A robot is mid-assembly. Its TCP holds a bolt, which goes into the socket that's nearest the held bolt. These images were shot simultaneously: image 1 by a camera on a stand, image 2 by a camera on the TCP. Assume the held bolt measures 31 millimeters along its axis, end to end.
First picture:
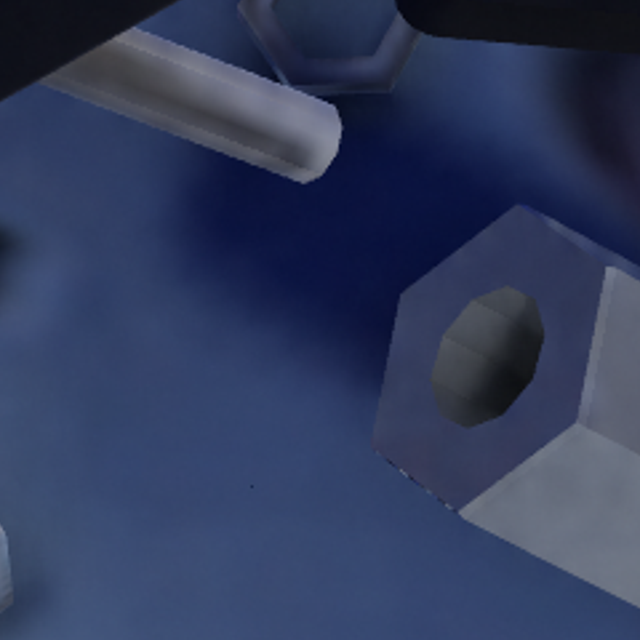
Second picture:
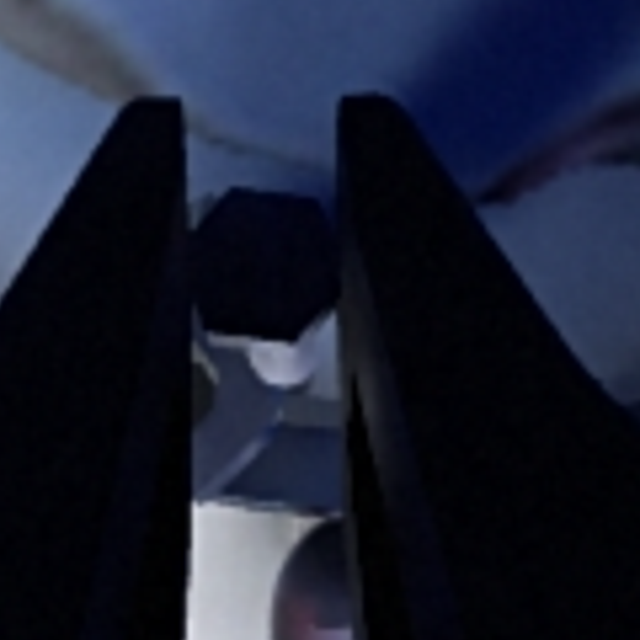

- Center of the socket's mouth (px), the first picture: (487, 357)
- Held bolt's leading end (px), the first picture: (312, 141)
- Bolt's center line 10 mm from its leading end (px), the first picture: (176, 89)
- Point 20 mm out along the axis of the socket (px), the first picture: (238, 226)
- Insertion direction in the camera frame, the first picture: [0.66, 0.34, 0.67]
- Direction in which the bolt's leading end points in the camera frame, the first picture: [0.71, 0.26, 0.65]
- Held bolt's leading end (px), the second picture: (284, 354)
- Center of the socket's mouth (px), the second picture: (163, 386)
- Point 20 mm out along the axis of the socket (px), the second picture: (152, 365)
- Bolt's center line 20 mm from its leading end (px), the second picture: (271, 301)
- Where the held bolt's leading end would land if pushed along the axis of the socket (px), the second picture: (280, 368)
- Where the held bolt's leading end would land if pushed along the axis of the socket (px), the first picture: (466, 224)

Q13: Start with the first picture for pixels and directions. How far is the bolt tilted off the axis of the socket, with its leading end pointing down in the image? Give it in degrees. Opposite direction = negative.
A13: -6

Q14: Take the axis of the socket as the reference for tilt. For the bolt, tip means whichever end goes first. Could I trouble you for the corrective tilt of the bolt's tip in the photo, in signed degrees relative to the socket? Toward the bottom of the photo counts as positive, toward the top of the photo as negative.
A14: +6°

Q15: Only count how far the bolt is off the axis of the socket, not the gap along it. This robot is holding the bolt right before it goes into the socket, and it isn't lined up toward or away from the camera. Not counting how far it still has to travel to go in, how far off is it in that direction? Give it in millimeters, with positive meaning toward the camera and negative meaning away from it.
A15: -7 mm
